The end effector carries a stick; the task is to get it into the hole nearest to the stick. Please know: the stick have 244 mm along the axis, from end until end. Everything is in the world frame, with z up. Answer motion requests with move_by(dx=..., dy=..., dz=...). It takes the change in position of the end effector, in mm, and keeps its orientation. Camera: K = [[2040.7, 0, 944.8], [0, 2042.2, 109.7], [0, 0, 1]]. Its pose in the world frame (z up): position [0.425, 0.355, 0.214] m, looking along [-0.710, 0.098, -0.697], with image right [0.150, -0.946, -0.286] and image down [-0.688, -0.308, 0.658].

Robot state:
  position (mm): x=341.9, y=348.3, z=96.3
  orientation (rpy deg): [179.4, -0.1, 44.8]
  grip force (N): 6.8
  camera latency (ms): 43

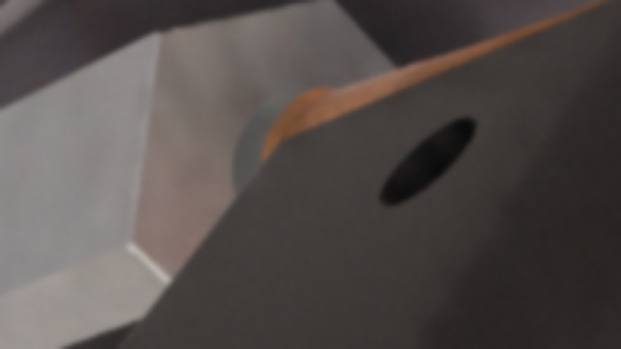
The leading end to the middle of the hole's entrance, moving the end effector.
move_by(dx=-2.1, dy=2.7, dz=0.1)
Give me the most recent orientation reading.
[179.4, -0.1, 44.8]
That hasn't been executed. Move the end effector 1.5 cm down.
move_by(dx=0.0, dy=0.0, dz=-15.0)
